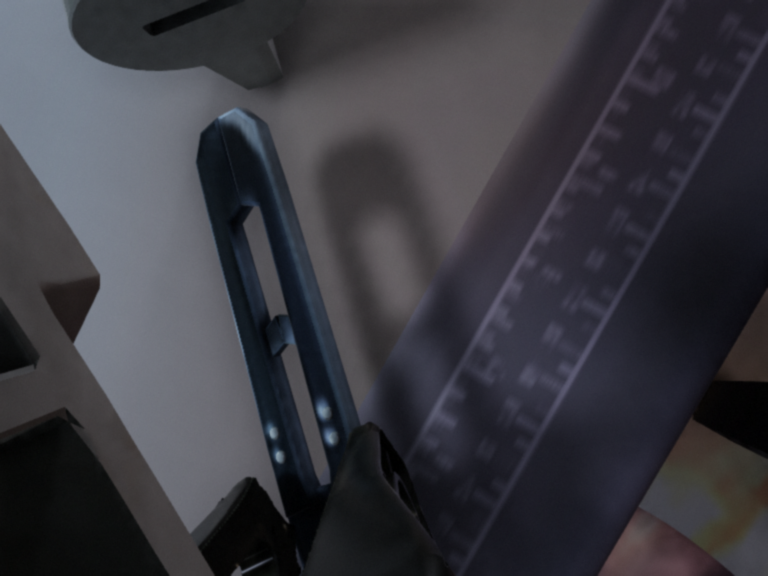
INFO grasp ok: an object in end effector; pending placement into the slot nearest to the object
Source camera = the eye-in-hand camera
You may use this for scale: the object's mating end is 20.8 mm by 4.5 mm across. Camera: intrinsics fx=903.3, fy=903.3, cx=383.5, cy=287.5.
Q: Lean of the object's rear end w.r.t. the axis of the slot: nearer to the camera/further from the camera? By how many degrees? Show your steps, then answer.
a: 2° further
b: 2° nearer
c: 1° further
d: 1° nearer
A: If it were straight, the object would be seen about 68° from end-on
It's seen about 66° from end-on
Its rear end leans 68 - 66 = 2° nearer to the camera, so its leading end points further from the camera
Answer: b
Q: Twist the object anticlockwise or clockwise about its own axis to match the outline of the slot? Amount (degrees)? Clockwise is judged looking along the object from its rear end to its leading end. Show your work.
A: Across its leading end, its midline runs from [204, 131] to [243, 103]
Matched to the slot, that would run from [195, 128] to [251, 107]
So it's rolled about 27° anticlockwise
Answer: Clockwise, 27°
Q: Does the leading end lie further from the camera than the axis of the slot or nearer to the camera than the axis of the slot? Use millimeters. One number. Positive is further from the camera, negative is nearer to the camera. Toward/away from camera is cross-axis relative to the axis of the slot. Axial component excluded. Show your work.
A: Leading end at [223, 117], slot at [194, 13]
Gap along the axis ≈ 17.4 mm
Pushed straight in, it lands at [204, 45]
Its miss has a component of 33.5 px further from the camera
Scale that way ≈ 2.3 px/mm
Offset = 33.5 / 2.3 = 14.6 mm
Answer: 14.6
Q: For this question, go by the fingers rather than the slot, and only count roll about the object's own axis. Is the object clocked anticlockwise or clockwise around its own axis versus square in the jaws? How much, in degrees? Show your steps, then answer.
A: Across its leading end, its midline runs from [204, 131] to [243, 103]
Square in the fingers, that would run from [196, 128] to [251, 106]
So it's rolled about 25° anticlockwise
Answer: Anticlockwise, 25°
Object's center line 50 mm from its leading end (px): [285, 336]
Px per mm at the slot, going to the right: 4.9
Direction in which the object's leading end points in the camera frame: [-0.29, -0.94, 0.19]
